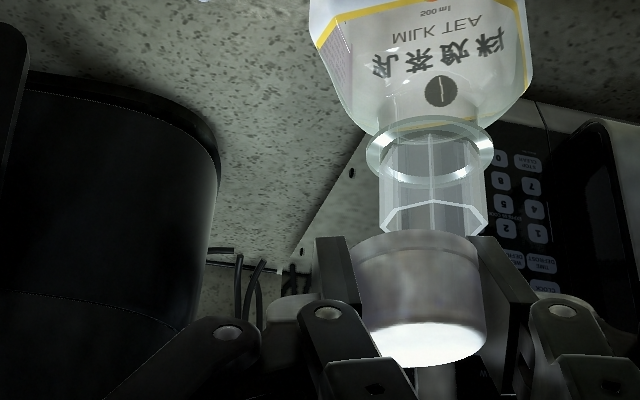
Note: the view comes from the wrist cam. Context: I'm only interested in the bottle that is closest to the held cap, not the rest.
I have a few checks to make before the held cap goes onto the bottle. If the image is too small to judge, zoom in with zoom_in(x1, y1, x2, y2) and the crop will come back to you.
zoom_in(270, 100, 570, 400)
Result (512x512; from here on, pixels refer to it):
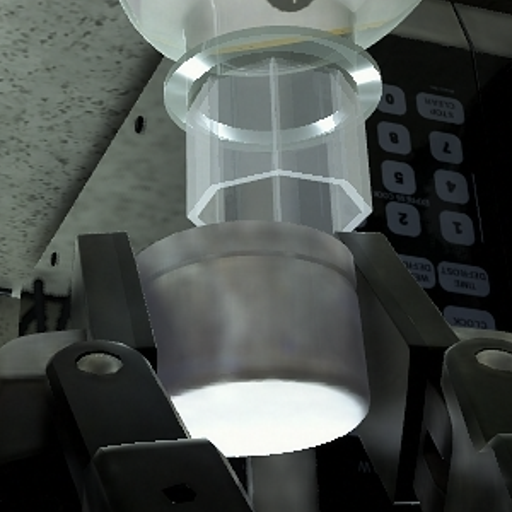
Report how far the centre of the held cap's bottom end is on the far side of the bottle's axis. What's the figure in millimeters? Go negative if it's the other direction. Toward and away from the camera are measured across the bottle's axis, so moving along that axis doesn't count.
-3.5
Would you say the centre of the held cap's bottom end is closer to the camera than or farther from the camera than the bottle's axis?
Closer
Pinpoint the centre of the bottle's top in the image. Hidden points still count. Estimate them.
(278, 214)
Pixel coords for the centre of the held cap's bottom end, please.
(238, 270)
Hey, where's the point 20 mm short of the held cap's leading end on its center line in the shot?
(251, 409)
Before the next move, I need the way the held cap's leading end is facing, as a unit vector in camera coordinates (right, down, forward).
[-0.02, -0.87, 0.50]
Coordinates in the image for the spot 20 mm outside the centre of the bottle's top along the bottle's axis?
(285, 343)
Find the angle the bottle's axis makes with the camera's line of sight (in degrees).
62.9°
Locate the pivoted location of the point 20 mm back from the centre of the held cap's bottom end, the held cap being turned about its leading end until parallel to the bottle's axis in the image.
(242, 409)
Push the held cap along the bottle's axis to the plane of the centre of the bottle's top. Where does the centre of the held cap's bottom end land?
(236, 205)
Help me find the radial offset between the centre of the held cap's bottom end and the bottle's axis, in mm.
7.0 mm
